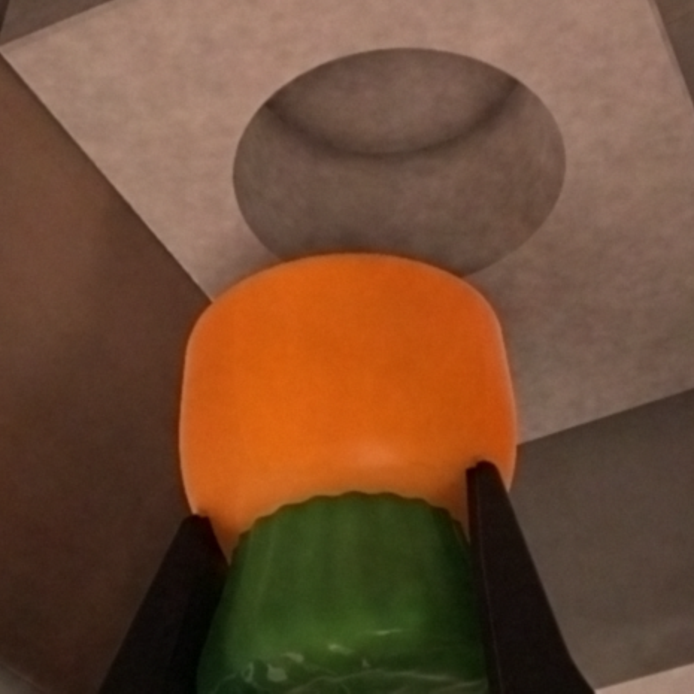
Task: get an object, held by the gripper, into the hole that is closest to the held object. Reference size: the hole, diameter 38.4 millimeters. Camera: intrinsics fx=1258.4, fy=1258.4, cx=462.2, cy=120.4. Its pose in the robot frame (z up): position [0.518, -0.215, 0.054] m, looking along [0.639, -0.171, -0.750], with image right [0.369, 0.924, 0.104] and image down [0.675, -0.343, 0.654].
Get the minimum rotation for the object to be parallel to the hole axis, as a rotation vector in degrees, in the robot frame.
[-1, -4, 0]
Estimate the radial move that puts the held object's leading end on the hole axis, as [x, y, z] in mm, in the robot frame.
[-13.3, 13.8, 0.0]
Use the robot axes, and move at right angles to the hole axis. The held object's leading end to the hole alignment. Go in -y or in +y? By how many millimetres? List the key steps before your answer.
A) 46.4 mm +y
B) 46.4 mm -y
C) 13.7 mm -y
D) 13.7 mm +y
Move right ≈ 7.8 mm, along [0.37, 0.93, 0.00]
Move away from the camera ≈ -17.4 mm, along [0.93, -0.37, 0.00]
y: 7.8 × 0.93 + -17.4 × -0.37 = 13.7 mm
Answer: D
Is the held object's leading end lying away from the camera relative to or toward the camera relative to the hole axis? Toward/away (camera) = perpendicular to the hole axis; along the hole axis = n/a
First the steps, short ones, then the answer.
Leading end at (345, 349), hole at (401, 178)
Gap along the axis ≈ 10.1 mm
Pushed straight in, it lands at (342, 285)
Its miss has a component of 101.6 px away from the camera
Scale that way ≈ 5.82 px/mm
Offset = 101.6 / 5.82 = 17.5 mm
Answer: away
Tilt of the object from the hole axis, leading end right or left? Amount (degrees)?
left, 1°
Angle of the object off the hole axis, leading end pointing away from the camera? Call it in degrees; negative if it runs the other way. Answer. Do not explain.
-4
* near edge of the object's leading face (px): (335, 249)
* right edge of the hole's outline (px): (566, 166)
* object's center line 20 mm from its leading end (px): (355, 505)
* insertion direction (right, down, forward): [-0.10, -0.65, 0.75]
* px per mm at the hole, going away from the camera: 6.3
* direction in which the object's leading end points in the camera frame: [-0.12, -0.70, 0.70]
